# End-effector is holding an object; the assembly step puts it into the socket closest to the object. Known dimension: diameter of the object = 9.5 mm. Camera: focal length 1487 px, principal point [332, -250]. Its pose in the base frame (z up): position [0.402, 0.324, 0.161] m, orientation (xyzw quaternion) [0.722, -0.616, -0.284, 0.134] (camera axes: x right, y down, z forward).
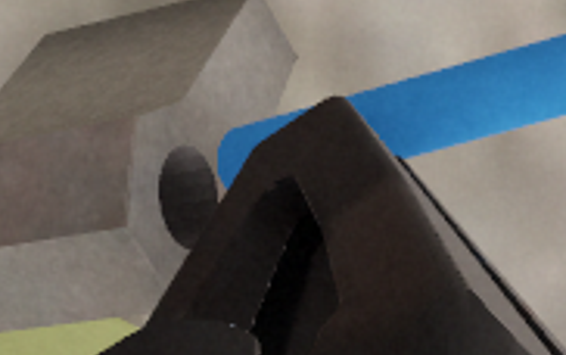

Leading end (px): [238, 165]
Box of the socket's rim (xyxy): [158, 145, 218, 249]
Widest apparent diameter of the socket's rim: 105 px
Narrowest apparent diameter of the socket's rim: 59 px
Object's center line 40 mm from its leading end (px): [484, 97]
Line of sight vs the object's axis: 47 degrees
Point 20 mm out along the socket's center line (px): [316, 175]
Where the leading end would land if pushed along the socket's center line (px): [185, 174]
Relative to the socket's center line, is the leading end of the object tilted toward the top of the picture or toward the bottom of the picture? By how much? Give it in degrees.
Down, 4 degrees
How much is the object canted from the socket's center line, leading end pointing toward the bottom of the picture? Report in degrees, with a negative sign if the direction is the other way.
4
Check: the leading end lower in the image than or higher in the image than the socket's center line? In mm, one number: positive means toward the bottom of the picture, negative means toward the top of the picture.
-3
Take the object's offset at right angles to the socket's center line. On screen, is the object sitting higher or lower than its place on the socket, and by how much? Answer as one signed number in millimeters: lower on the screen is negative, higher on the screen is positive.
+3 mm
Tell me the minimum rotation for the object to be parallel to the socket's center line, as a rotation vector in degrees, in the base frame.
[3, 2, -9]
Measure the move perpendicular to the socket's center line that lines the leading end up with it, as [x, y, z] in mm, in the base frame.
[-1.8, -1.2, 1.9]
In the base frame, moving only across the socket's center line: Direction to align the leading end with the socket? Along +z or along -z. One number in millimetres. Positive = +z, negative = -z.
2
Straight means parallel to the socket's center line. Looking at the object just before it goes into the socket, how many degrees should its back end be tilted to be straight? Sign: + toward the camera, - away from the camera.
-9°
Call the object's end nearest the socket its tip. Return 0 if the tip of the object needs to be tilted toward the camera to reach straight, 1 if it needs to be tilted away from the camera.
0
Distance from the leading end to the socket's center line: 3 mm
